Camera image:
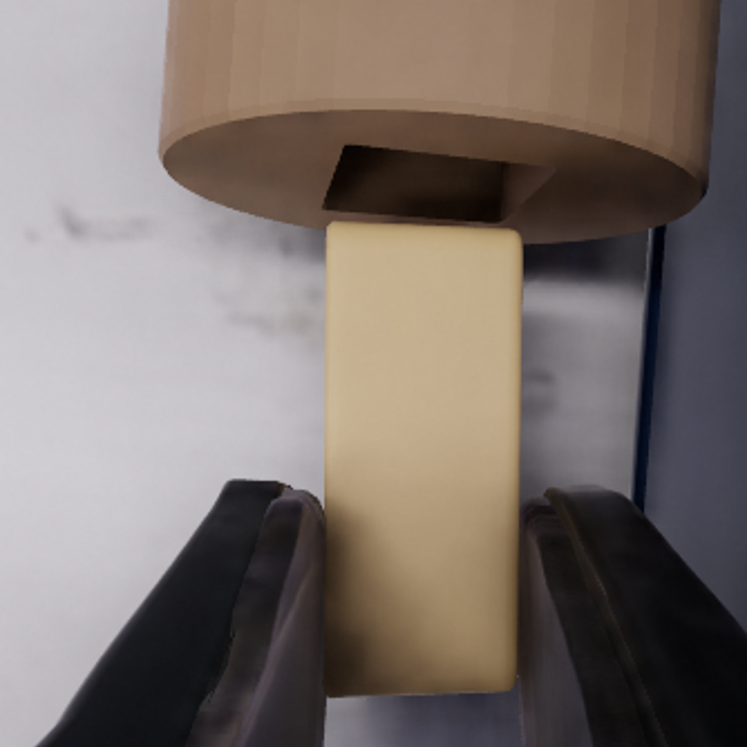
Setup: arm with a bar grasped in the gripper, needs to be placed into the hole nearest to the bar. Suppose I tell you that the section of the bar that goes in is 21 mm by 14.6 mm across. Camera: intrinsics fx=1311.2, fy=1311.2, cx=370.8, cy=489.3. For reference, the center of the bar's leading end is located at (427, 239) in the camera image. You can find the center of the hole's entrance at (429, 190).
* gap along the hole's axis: 3.0 mm
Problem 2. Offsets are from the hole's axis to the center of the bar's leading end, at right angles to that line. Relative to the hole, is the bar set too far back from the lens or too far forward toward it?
Too far back from the lens, 3.9 mm.
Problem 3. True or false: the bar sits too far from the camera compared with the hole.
True
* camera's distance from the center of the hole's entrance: 10.5 cm
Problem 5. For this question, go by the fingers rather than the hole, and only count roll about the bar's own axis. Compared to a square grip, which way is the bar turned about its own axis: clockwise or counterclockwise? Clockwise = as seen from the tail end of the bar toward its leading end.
counterclockwise
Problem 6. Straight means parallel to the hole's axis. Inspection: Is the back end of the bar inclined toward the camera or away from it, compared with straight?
The back end is inclined 2° away from the camera.
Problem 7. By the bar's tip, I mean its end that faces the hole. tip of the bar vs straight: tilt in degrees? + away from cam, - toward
-2°
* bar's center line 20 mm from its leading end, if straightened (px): (409, 485)
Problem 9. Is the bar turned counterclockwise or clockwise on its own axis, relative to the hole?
counterclockwise
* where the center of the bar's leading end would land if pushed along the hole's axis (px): (430, 201)
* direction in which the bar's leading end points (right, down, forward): [0.00, -1.00, -0.03]
